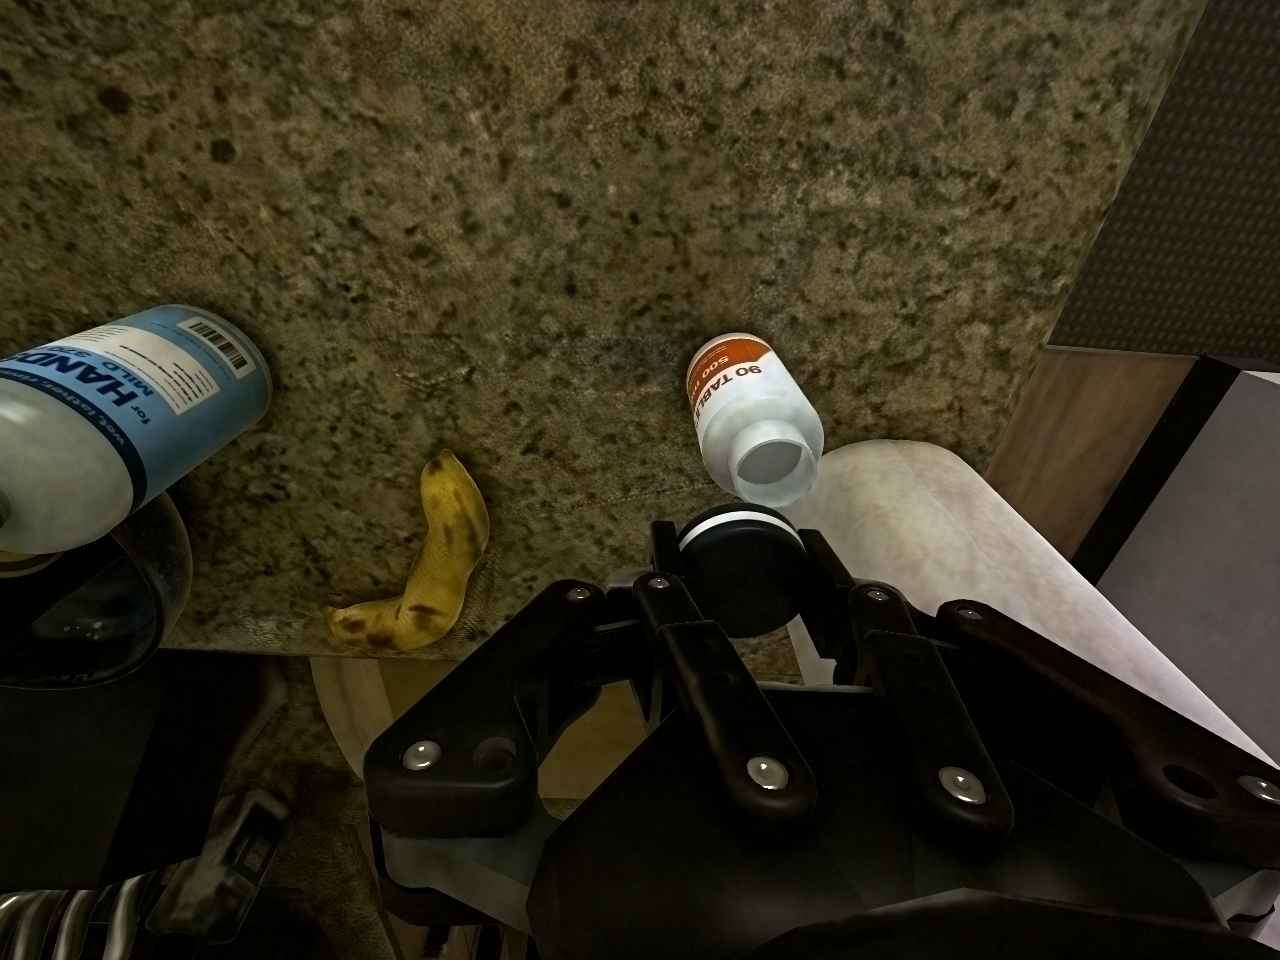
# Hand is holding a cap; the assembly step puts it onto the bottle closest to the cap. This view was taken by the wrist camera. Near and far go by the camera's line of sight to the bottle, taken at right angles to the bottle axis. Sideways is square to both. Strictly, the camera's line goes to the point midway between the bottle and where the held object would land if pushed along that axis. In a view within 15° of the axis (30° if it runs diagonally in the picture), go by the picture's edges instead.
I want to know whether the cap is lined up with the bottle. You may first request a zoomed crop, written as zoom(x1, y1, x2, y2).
zoom(530, 310, 870, 650)
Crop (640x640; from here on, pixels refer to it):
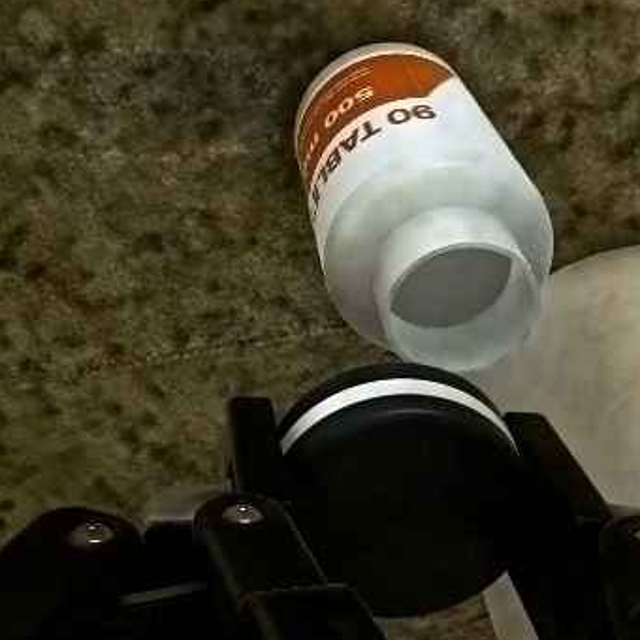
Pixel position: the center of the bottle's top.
(461, 311)
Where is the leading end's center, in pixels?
(387, 467)
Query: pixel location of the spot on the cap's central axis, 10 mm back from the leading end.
(397, 505)
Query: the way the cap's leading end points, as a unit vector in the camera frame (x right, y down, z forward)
[0.01, -0.46, 0.89]
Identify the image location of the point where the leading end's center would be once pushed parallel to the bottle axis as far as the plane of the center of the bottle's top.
(348, 314)
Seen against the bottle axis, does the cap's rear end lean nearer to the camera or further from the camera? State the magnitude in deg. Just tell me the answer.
Nearer, 4 degrees
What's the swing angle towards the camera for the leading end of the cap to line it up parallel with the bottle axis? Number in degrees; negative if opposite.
4
